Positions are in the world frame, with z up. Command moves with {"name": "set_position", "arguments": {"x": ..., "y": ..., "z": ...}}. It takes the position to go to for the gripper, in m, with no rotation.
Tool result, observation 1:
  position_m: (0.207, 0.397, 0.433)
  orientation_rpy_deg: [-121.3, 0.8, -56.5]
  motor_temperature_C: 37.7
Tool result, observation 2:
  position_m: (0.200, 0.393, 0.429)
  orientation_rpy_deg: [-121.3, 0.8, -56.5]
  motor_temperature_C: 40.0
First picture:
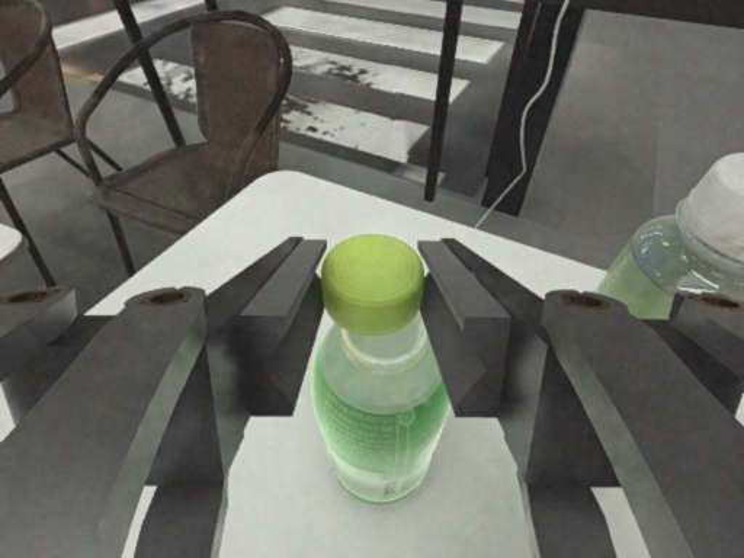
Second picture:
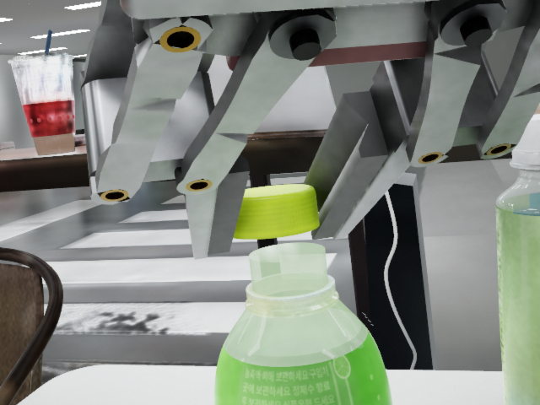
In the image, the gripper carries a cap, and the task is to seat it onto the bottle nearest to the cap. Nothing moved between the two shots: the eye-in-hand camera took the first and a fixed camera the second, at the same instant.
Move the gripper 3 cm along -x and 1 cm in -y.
{"name": "set_position", "arguments": {"x": 0.170, "y": 0.383, "z": 0.429}}
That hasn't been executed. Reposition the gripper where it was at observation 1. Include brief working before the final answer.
Now at (0.200, 0.393, 0.429)
Move by (0.007, 0.004, 0.004)
x: 0.200 + 0.007 = 0.207
y: 0.393 + 0.004 = 0.397
z: 0.429 + 0.004 = 0.433
Final answer: {"name": "set_position", "arguments": {"x": 0.207, "y": 0.397, "z": 0.433}}
